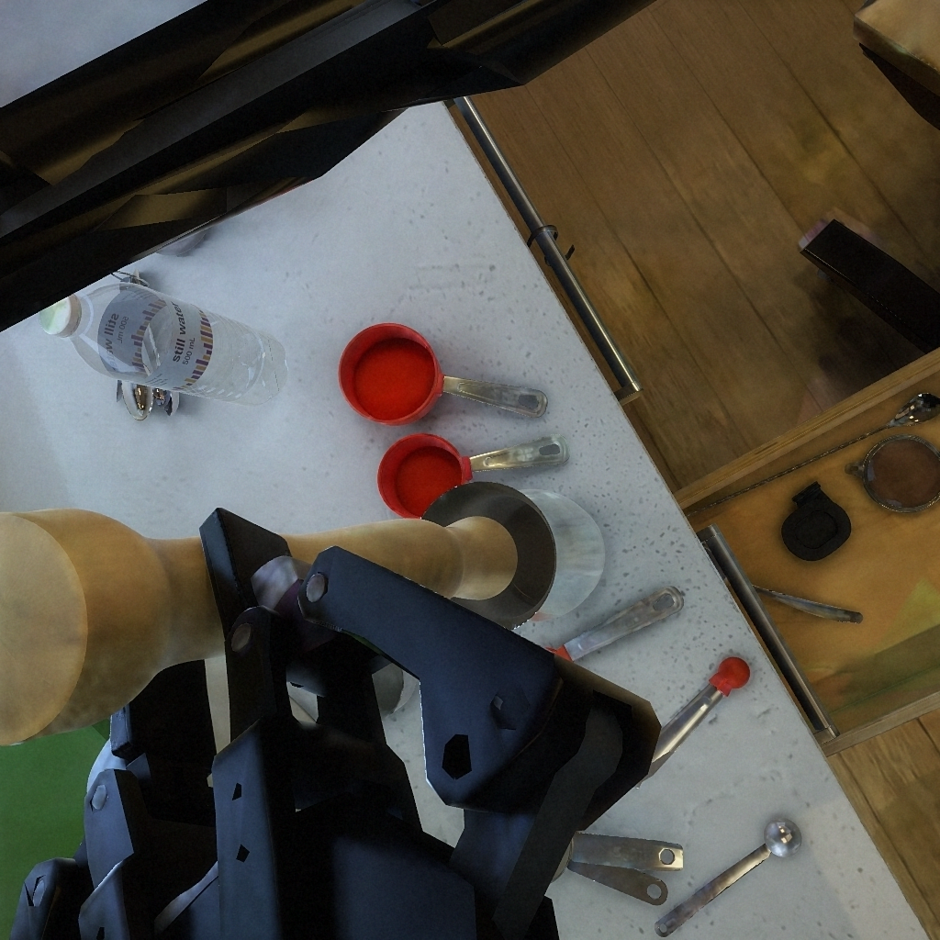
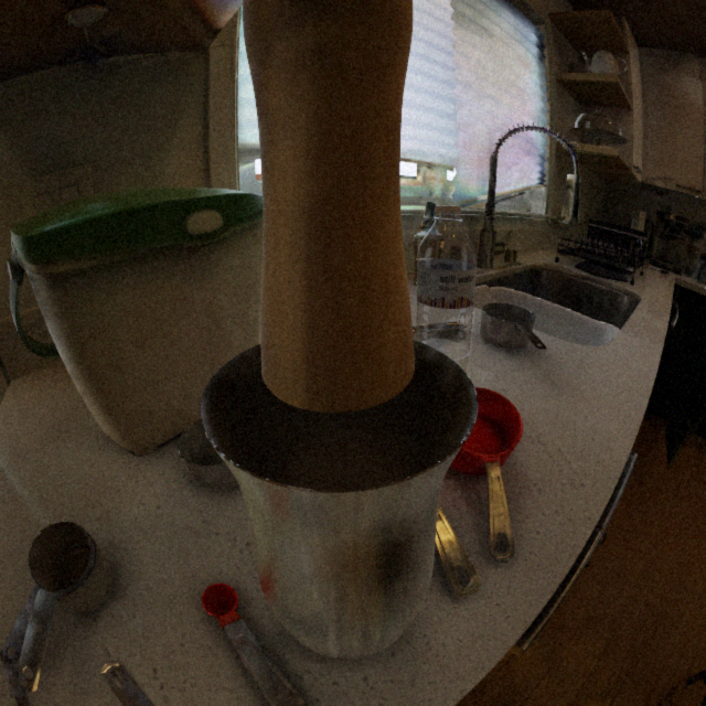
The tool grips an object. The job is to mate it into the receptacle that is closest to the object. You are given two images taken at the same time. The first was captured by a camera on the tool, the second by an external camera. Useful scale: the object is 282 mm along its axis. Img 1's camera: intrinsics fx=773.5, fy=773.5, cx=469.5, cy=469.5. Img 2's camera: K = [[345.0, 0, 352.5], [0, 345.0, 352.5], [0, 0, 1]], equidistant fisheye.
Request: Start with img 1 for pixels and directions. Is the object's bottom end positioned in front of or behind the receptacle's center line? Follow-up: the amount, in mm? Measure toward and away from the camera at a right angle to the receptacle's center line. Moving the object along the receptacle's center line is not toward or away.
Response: 0.1 mm behind

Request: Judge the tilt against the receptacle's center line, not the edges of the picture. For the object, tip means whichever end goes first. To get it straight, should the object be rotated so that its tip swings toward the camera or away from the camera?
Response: Toward the camera

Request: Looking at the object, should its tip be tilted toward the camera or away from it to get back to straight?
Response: toward

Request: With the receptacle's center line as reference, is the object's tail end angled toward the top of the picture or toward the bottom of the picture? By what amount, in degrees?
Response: 2° down
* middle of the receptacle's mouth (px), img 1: (481, 557)
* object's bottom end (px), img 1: (478, 557)
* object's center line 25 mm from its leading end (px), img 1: (463, 560)
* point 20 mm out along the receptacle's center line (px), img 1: (469, 558)
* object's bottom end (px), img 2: (338, 368)
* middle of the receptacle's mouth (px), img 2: (338, 386)
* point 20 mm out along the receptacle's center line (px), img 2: (336, 321)
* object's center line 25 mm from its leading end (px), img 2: (334, 282)
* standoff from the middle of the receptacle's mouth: 5.7 mm
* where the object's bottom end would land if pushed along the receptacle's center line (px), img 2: (338, 385)
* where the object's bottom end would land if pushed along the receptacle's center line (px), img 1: (481, 557)

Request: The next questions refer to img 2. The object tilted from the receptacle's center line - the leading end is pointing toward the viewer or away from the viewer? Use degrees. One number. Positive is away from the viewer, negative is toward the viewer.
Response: 2

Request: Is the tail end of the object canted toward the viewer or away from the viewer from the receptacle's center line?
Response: toward
